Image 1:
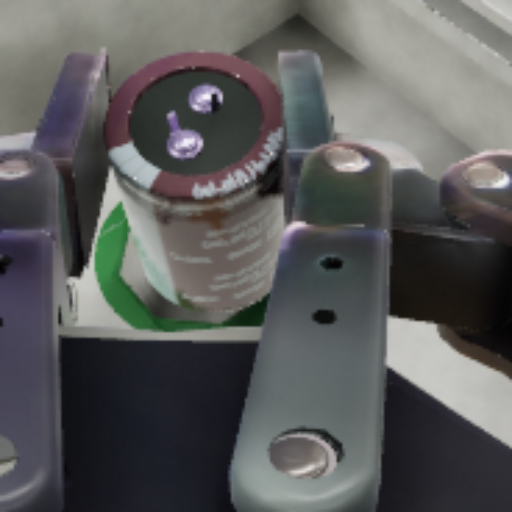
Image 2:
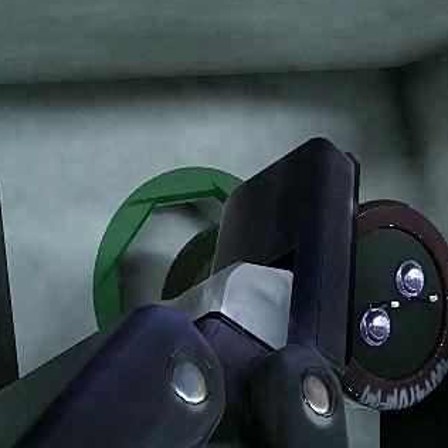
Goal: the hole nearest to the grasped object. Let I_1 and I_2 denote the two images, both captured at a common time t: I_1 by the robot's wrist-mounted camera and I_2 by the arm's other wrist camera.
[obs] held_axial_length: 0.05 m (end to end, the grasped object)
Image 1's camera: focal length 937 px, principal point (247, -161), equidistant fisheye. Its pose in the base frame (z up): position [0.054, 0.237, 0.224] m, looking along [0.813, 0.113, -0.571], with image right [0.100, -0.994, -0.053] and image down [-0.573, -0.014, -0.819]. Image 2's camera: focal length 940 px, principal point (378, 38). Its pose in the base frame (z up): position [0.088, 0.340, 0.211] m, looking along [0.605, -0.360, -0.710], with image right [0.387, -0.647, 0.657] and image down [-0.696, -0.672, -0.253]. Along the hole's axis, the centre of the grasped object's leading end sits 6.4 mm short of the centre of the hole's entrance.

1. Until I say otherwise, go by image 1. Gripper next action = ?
Swing the grasped object's tail end 2 degrees away from the camera, pivoting on its leading end. Move the grasped object 3.7 mm left and 3.7 mm away from the camera. Then push it straight in.
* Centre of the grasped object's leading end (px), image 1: (216, 248)
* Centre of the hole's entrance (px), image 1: (198, 251)
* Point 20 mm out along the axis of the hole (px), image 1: (188, 201)
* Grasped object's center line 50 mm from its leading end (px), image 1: (192, 104)
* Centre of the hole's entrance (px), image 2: (202, 282)
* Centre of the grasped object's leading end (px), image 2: (230, 305)
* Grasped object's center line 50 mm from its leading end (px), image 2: (412, 301)
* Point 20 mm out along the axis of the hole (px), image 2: (261, 274)
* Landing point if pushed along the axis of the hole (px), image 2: (212, 307)
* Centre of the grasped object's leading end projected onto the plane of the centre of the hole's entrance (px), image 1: (218, 263)

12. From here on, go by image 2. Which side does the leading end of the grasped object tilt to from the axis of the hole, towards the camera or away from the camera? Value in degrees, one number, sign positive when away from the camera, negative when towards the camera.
1
